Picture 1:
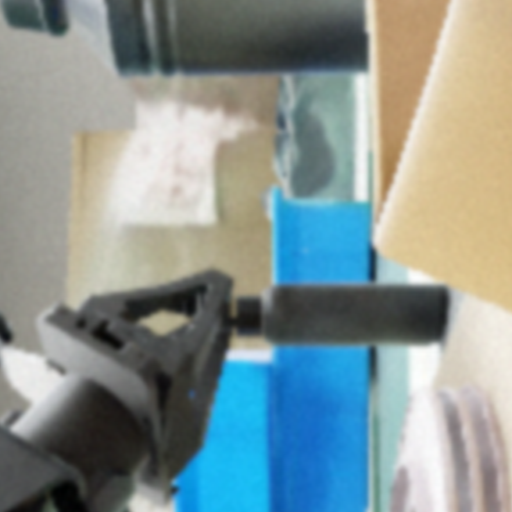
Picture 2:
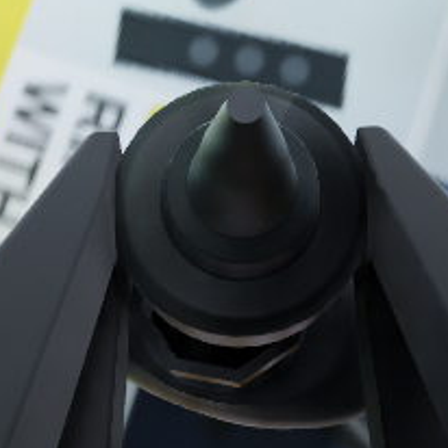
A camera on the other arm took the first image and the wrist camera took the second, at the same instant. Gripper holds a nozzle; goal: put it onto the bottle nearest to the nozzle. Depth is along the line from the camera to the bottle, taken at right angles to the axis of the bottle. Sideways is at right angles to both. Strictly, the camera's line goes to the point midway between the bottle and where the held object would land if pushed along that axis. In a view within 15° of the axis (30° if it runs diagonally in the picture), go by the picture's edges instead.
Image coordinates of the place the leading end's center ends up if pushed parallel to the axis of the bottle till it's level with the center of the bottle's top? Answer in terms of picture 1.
[235, 303]

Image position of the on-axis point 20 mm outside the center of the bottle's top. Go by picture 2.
[216, 265]

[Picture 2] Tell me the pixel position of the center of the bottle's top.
[220, 290]

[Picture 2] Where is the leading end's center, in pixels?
[240, 230]

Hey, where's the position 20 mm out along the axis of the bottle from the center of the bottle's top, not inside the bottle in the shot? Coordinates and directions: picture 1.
[197, 316]

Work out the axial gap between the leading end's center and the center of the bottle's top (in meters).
0.0022 m

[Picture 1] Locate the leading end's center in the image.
[231, 303]

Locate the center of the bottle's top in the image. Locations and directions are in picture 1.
[235, 316]

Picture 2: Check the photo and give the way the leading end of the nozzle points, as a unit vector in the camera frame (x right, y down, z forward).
[-0.05, 0.16, 0.99]

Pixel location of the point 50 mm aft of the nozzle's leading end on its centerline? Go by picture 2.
[245, 113]

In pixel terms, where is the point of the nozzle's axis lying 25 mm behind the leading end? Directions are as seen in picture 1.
[184, 304]

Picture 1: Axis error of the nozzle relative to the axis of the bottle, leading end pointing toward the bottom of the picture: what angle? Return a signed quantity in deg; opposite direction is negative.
0

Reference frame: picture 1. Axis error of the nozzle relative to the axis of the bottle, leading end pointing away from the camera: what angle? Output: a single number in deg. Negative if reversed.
1

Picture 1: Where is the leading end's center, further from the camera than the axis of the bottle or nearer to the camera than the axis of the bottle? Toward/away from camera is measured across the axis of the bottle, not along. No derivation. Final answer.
Further

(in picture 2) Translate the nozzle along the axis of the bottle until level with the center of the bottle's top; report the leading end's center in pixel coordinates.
[240, 233]
